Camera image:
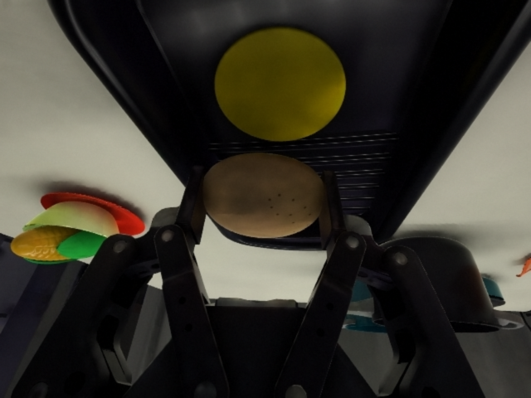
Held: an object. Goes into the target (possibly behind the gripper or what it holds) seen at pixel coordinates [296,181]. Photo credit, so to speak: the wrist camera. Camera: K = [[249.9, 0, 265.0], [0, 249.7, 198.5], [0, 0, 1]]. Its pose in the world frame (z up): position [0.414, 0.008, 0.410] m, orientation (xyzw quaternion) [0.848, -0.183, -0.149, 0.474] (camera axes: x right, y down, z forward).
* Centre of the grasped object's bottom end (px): [263, 189]
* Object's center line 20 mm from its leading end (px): [261, 221]
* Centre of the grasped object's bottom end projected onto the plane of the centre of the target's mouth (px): [264, 177]
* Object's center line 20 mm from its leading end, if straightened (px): [260, 220]
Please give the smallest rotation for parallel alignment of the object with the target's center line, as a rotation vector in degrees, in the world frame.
[-2, -1, 0]
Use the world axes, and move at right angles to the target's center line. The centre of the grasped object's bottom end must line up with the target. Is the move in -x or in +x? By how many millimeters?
+x, 16.5 mm
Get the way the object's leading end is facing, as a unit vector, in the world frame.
[-0.02, 0.03, -1.00]
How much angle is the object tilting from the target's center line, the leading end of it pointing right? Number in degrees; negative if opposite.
-2
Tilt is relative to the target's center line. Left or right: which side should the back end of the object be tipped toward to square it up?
Left
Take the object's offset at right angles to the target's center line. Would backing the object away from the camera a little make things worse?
No
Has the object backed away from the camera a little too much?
No
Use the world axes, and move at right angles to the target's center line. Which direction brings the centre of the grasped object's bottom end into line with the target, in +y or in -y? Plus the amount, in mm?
-y, 9.8 mm
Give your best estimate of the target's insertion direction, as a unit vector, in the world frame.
[0.00, 0.00, -1.00]
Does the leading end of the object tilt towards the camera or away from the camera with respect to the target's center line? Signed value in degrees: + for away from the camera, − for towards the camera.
-1
